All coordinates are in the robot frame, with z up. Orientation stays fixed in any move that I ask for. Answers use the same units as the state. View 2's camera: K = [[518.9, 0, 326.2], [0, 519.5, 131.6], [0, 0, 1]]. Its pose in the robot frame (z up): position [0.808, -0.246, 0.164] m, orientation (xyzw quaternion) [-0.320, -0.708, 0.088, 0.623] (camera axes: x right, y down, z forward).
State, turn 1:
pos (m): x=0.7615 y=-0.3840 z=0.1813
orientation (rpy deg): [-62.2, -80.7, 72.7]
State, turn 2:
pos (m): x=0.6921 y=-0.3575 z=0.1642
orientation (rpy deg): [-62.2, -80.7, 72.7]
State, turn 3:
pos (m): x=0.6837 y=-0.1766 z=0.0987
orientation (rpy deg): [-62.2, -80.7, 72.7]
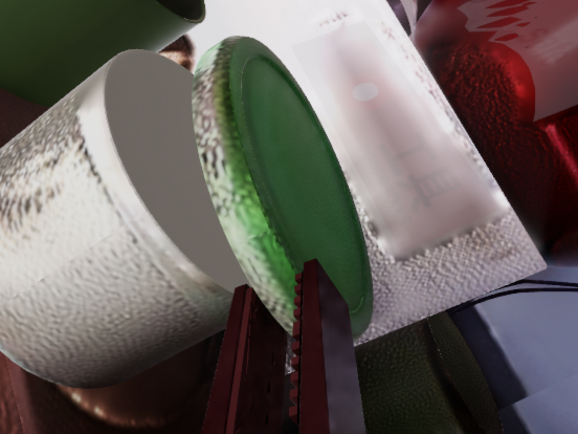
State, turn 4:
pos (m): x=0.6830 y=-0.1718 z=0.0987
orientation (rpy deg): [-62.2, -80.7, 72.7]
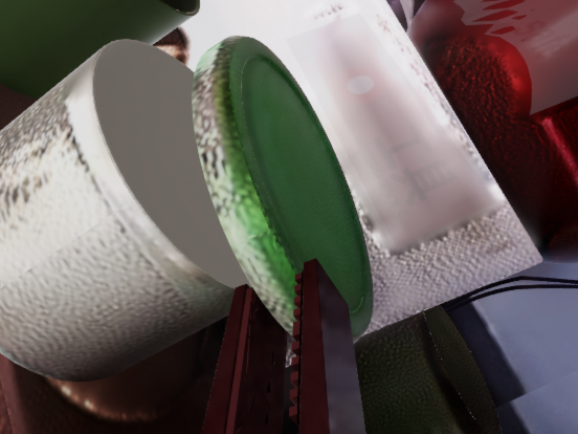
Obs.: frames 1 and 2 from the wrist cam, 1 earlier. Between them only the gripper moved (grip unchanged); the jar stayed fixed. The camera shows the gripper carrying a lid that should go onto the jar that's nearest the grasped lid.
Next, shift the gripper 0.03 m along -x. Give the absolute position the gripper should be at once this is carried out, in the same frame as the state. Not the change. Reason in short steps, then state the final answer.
Now at x=0.6830 y=-0.1718 z=0.0987
Move by x=-0.0300 y=0.0000 z=0.0000
x: 0.6830 - 0.0300 = 0.6530
y: -0.1718 + 0.0000 = -0.1718
z: 0.0987 + 0.0000 = 0.0987
Answer: x=0.6530 y=-0.1718 z=0.0987
